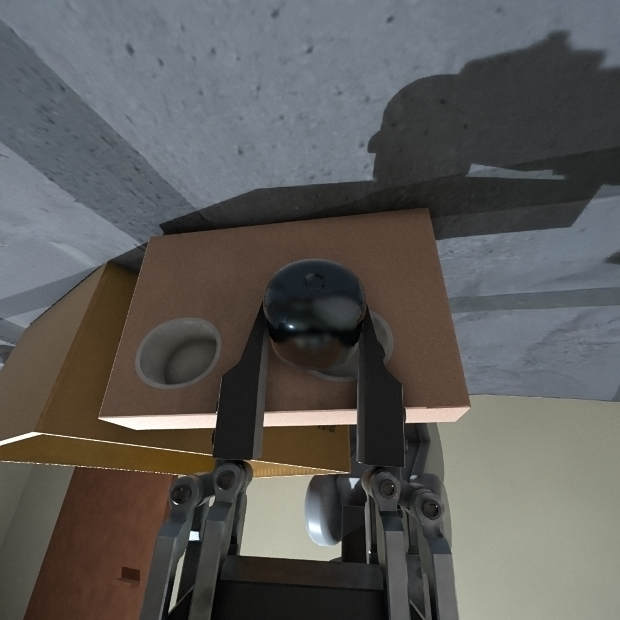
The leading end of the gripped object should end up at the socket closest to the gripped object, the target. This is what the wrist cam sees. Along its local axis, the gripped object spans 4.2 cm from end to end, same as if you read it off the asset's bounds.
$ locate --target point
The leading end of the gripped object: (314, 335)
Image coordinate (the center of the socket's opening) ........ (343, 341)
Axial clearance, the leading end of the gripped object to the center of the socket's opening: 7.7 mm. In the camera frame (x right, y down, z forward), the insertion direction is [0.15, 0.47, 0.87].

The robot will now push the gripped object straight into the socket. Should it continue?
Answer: Not yet. Swing the gripped object's rear end 8 deg left, pivoting on its leading end. Move the gripped object 12 mm right and 3 mm to the near side. Then guide it straight in.
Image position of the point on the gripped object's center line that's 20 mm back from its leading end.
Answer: (314, 313)
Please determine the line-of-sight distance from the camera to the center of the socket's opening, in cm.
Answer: 15.5 cm
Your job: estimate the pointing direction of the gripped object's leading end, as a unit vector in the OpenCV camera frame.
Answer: [0.01, 0.49, 0.87]
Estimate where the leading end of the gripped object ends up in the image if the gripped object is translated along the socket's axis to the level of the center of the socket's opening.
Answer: (317, 342)
